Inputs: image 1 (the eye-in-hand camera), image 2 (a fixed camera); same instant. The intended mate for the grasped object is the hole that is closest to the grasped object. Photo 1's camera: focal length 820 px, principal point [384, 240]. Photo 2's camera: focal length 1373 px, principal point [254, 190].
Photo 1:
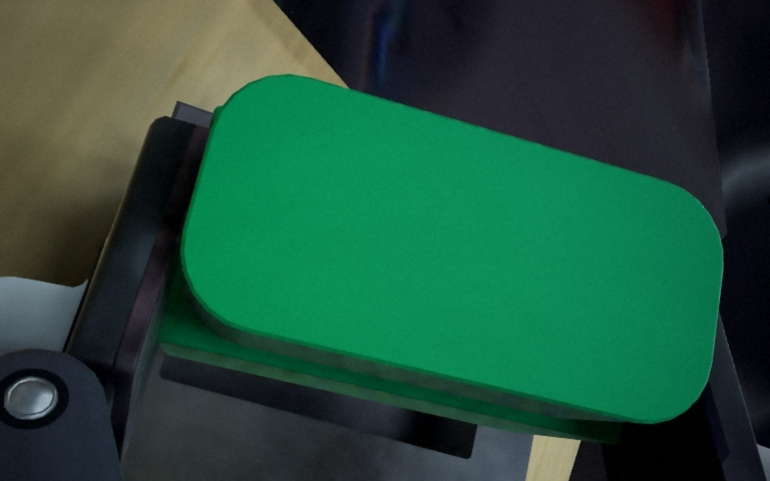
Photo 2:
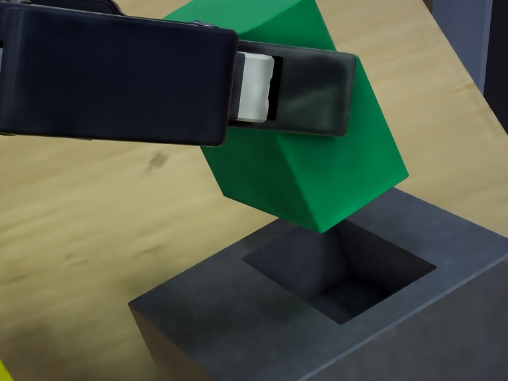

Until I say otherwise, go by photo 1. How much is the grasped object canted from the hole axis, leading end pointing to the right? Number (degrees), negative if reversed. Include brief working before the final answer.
Leading end at [365, 306]
50 mm back along its center line: [450, 262]
If it were straight, that would be at [479, 250]
The difference has a component of 28.8 px to the left
At about 7.93 px/mm, that's 28.8 / 7.93 = 3.6 mm
Its rear end leans asin(3.6 / 50) = 4° that way, so its leading end points to the right
=> 4

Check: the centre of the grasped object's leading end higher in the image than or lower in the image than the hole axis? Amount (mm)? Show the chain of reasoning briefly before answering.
Leading end at [365, 306], hole at [342, 339]
Gap along the axis ≈ 24.2 mm
Pushed straight in, it lands at [333, 322]
Its miss has a component of 16.3 px toward the top of the picture
Scale that way ≈ 4.93 px/mm
Offset = 16.3 / 4.93 = 3.3 mm
=> 3.3 mm higher

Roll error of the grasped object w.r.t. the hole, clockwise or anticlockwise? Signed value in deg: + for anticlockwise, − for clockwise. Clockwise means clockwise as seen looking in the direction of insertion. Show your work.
Across its leading end, its midline runs from [346, 395] to [384, 222]
Matched to the hole, that would run from [342, 394] to [387, 223]
So it's rolled about 2° anticlockwise
=> 2

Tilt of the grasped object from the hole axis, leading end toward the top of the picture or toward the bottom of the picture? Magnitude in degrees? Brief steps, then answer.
Leading end at [365, 306]
50 mm back along its center line: [450, 262]
If it were straight, that would be at [479, 250]
The difference has a component of 13.5 px toward the bottom of the picture
At about 8.35 px/mm, that's 13.5 / 8.35 = 1.6 mm
Its rear end leans asin(1.6 / 50) = 2° that way, so its leading end points toward the top of the picture
=> 2° up
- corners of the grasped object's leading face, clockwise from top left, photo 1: [210, 176], [545, 265], [516, 433], [162, 353]
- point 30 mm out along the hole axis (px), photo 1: [385, 322]
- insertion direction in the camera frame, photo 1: [-0.29, 0.21, 0.93]
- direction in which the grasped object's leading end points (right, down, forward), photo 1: [-0.22, 0.18, 0.96]
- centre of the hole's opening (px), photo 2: [333, 262]
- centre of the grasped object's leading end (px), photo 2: [311, 186]
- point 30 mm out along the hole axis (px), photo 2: [301, 175]
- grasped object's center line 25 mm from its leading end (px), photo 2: [277, 112]
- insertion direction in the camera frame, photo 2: [0.33, 0.86, 0.39]
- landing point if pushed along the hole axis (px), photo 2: [337, 256]
